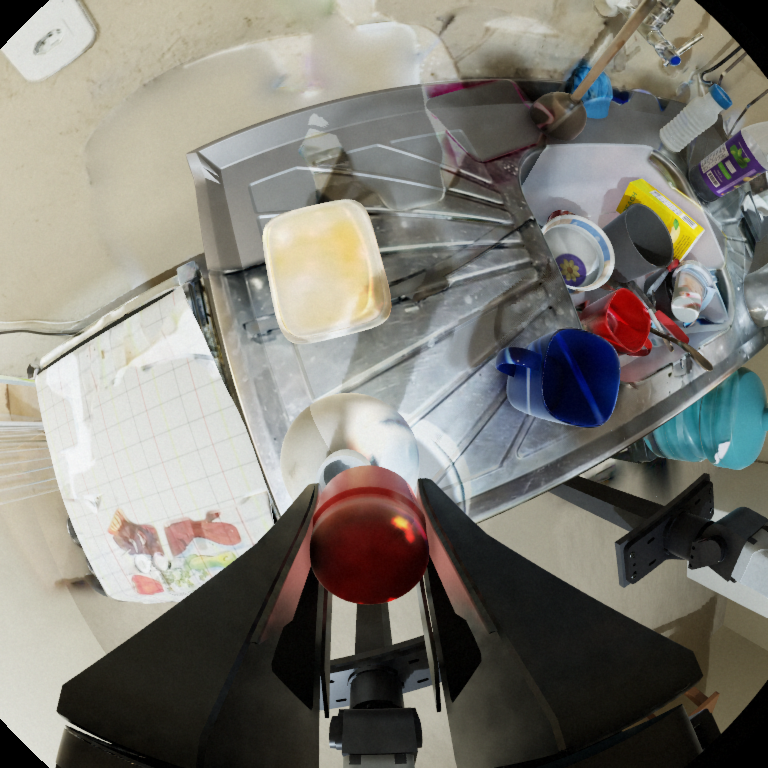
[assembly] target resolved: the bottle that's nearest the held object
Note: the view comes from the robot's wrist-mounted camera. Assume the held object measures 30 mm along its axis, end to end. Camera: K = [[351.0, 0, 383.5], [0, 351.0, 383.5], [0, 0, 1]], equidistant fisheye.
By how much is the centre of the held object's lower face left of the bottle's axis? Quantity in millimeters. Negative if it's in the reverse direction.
-9.0

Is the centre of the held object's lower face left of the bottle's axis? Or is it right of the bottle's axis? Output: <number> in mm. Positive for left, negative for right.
-9.0

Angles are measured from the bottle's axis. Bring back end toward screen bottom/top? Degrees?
Toward screen top, 3°
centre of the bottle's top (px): (344, 484)
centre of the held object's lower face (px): (368, 510)
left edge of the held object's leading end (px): (319, 510)
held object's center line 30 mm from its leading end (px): (369, 561)
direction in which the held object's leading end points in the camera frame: [-0.05, -0.01, 1.00]

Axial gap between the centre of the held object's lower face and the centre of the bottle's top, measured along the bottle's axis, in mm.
Can't tell exactly from nearly end-on: roughly 29 to 43 mm. A look from the side would help.
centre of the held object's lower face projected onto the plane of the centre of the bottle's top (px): (368, 482)
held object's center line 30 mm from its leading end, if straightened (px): (368, 555)
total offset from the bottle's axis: 9.0 mm
